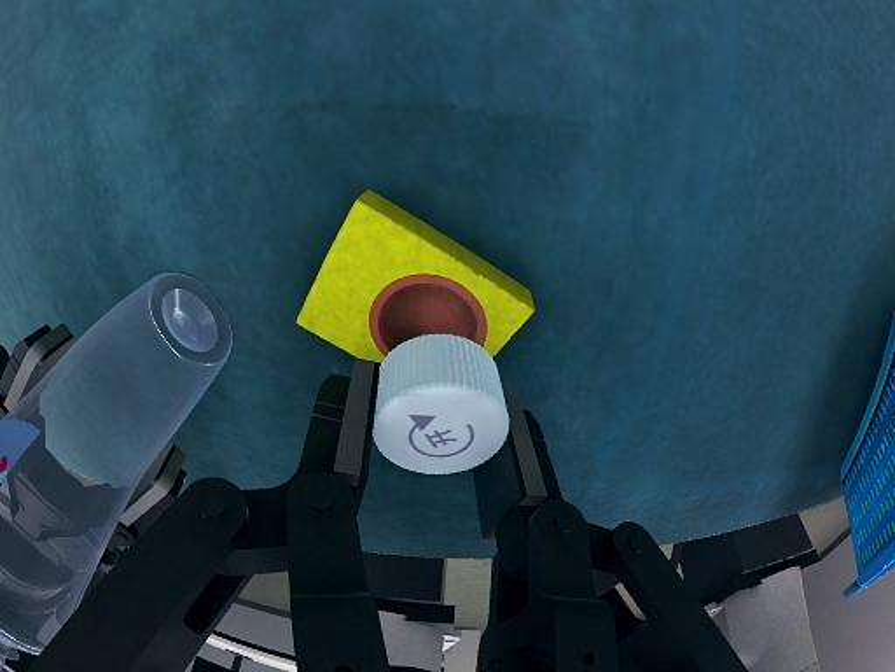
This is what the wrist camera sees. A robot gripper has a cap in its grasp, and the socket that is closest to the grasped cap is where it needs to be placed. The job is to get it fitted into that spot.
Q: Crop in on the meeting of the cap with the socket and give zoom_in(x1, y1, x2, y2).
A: zoom_in(360, 200, 600, 440)
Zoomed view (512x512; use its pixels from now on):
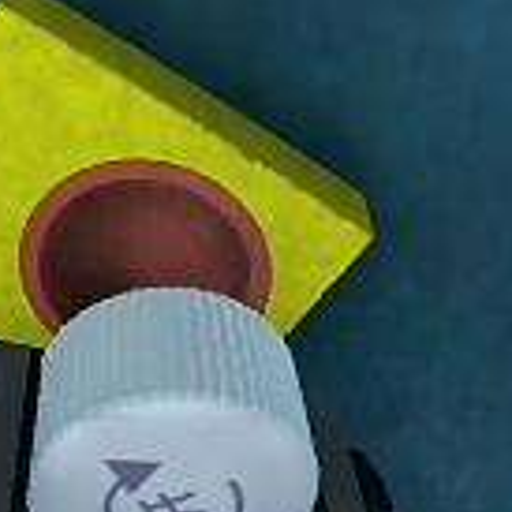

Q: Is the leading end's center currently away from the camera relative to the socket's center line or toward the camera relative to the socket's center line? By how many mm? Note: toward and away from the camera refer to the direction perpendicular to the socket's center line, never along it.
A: 3 mm toward

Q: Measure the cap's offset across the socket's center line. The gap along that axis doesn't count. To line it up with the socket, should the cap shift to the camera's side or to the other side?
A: the other side

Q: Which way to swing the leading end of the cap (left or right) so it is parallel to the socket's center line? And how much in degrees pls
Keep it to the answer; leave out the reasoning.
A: 8° right

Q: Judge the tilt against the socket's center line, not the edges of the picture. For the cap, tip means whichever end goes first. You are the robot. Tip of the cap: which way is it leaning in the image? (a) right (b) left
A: b
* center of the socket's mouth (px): [143, 275]
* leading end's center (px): [166, 392]
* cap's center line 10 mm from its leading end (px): [169, 451]
